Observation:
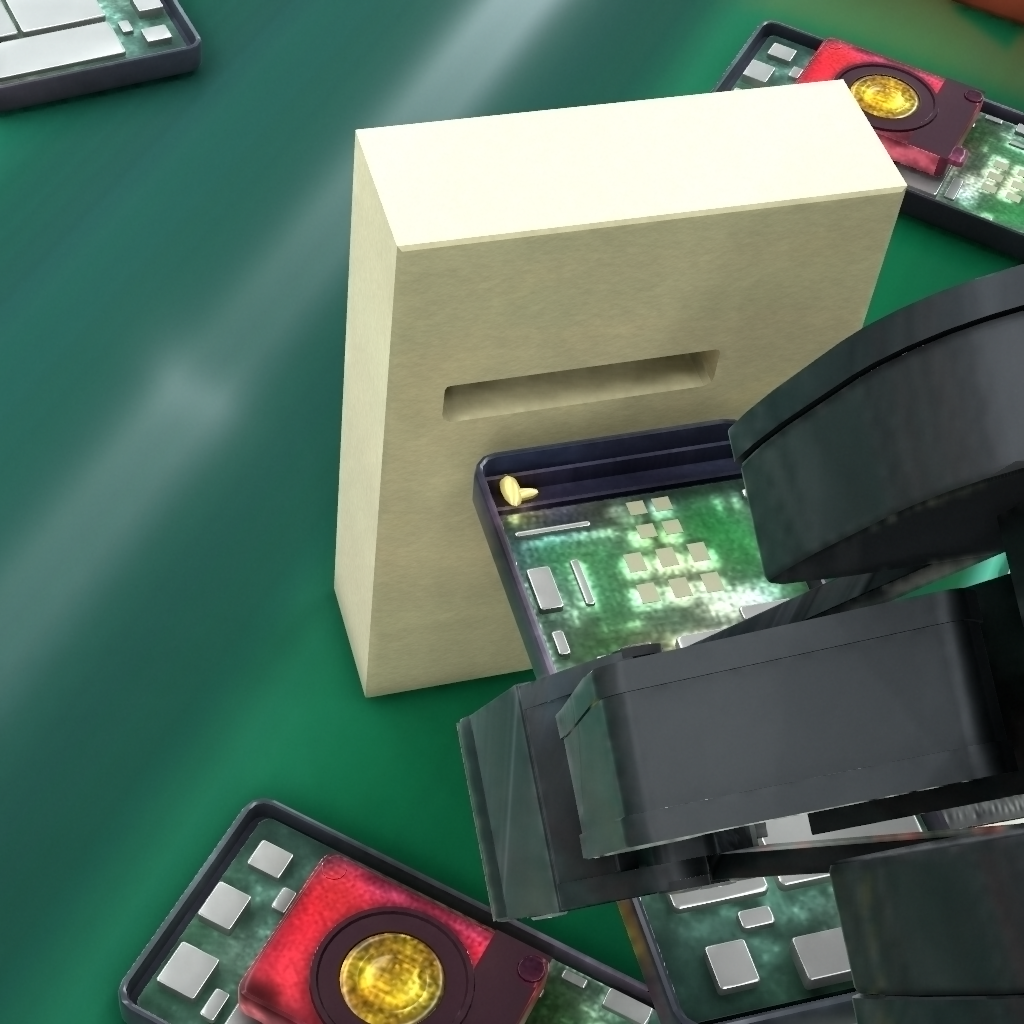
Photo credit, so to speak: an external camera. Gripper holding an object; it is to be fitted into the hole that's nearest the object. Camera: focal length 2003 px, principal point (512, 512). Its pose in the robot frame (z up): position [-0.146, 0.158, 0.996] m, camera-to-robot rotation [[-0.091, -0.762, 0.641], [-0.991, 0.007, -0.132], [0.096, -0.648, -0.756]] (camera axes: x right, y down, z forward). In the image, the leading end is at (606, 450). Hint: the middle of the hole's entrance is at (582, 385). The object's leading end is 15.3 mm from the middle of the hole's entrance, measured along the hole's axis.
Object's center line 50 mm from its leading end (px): (703, 672)
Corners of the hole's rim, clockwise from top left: (445, 386), (721, 348), (712, 384), (441, 423)
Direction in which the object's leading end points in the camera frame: [-0.27, -0.71, 0.65]
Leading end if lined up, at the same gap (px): (608, 448)
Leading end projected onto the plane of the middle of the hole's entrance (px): (580, 388)
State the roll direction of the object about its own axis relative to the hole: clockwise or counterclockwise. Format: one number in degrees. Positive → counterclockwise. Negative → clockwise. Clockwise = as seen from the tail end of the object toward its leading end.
0
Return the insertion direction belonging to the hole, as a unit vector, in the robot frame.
[0.98, 0.19, 0.00]
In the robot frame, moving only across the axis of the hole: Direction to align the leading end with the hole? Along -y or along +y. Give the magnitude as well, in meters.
-y, 0.0002 m
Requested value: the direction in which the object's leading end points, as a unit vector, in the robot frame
[0.98, 0.18, -0.05]
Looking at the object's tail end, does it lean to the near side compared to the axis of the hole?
Yes
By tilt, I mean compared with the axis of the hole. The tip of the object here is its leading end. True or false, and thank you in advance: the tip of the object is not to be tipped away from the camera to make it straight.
True
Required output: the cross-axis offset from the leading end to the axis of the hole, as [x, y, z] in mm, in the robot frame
[0.0, -0.2, 0.5]
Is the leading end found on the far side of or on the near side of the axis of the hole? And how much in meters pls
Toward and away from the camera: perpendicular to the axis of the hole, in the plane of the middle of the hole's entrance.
Far side, 0.0004 m
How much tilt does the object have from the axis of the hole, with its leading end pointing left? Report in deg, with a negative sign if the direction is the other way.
1
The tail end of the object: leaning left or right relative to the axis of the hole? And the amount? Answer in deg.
Right, 1 deg
